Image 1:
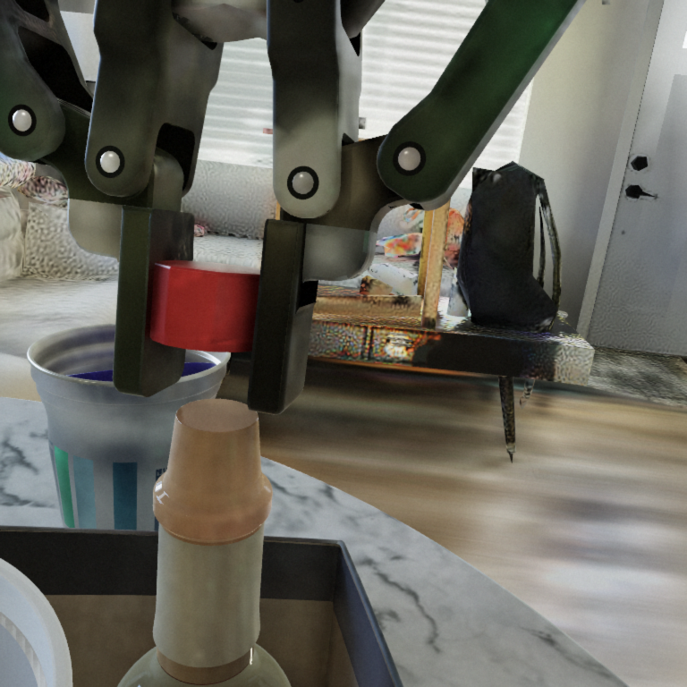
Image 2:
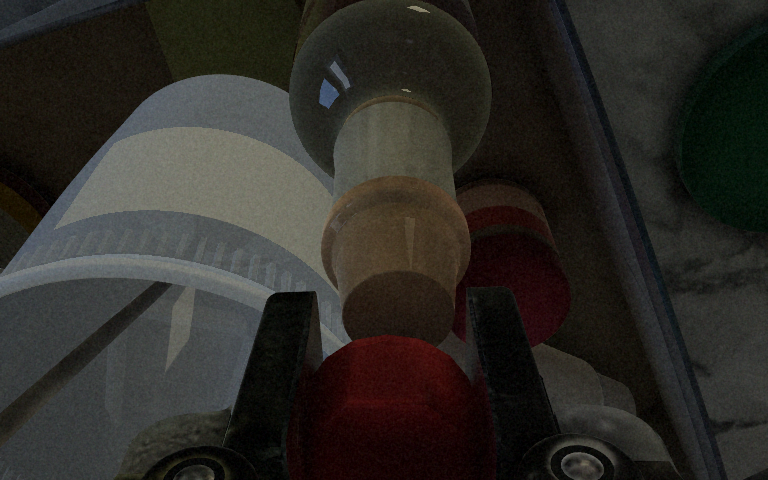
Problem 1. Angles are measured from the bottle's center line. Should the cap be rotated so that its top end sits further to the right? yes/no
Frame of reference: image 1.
no
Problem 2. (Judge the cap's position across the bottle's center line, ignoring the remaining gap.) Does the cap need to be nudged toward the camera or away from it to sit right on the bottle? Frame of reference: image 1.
Away from it
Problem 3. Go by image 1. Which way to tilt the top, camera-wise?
Toward the camera.
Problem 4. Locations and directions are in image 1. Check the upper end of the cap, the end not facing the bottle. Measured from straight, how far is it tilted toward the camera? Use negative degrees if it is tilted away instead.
-8°
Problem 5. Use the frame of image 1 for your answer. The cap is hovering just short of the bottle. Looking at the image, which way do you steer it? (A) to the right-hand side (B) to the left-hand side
A
